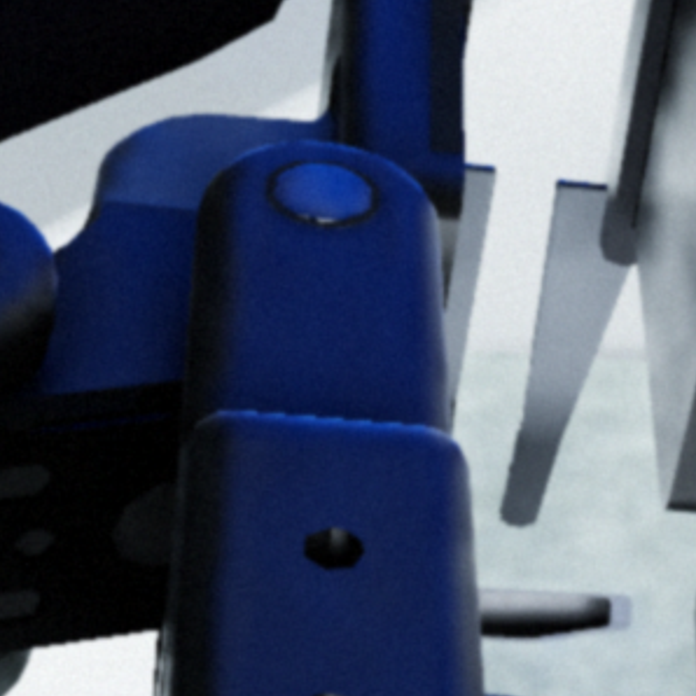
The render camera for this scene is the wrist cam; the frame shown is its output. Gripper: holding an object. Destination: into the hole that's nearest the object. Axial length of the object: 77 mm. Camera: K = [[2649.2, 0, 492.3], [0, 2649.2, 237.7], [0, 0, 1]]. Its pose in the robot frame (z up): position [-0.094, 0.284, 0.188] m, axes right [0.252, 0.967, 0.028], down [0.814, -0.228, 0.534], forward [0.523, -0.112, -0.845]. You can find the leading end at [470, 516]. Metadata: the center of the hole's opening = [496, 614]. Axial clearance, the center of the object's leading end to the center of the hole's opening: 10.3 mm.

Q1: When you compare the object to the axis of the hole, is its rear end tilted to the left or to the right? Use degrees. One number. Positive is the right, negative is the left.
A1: 7

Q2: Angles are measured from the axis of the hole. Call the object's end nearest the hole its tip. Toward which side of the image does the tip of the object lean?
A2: Left

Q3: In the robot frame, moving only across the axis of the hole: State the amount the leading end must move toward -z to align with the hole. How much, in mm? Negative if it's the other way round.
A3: 1.3

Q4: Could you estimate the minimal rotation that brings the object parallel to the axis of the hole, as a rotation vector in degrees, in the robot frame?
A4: [1, 3, 7]

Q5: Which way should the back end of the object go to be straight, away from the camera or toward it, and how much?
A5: Toward the camera, 3 degrees.

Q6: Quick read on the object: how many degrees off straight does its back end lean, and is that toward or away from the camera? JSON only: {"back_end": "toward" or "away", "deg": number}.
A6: {"back_end": "away", "deg": 3}

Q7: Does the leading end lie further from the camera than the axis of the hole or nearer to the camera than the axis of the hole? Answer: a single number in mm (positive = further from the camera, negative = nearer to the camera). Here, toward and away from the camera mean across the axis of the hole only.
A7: -1.4

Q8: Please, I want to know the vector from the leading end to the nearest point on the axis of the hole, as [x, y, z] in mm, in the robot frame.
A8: [0.5, 1.9, -1.3]

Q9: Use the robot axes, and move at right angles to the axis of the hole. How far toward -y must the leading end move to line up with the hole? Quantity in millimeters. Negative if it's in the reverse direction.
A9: -1.9
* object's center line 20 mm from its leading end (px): [510, 277]
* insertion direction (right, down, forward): [-0.01, 0.85, 0.53]
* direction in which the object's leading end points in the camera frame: [-0.14, 0.87, 0.48]
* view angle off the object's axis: 55 degrees
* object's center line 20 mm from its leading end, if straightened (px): [472, 283]
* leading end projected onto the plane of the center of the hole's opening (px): [470, 626]
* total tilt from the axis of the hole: 8 degrees
